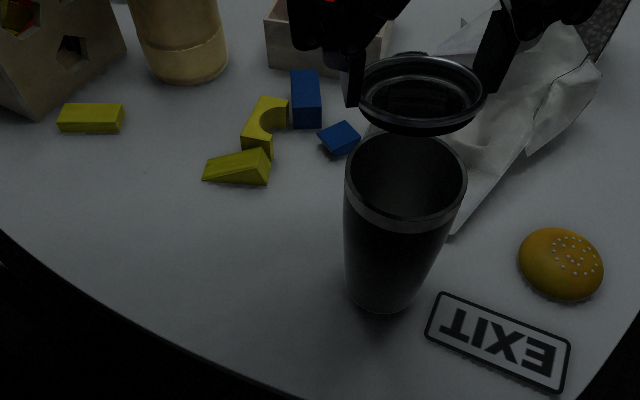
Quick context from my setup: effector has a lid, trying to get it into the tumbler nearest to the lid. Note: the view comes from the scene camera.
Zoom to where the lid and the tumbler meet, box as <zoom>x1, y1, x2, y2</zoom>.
<zoom>300, 0, 530, 230</zoom>
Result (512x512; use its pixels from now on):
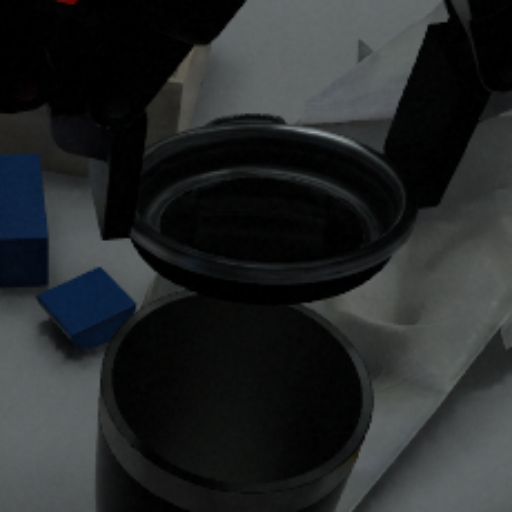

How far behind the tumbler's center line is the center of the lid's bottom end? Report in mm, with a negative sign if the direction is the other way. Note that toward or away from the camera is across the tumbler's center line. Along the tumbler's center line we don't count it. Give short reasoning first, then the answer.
Bottom at (259, 232), tumbler at (236, 381)
Gap along the axis ≈ 35.3 mm
Pushed straight in, it lands at (238, 331)
Its miss has a component of 49.7 px away from the viewer
Scale that way ≈ 2.77 px/mm
Offset = 49.7 / 2.77 = 17.9 mm
=> 17.9

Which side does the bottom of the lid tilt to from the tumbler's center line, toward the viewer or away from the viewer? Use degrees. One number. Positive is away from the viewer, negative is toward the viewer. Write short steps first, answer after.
If it were straight, the lid would be seen about 49° from end-on
It's seen about 59° from end-on
Its top leans 59 - 49 = 10° away from the viewer, so its bottom points toward the viewer
=> -10
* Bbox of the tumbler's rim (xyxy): [112, 293, 362, 483]
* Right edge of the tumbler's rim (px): (362, 407)
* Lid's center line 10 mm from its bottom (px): (263, 195)
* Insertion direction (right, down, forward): [0.00, 0.60, 0.80]
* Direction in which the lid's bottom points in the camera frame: [0.04, 0.74, 0.67]
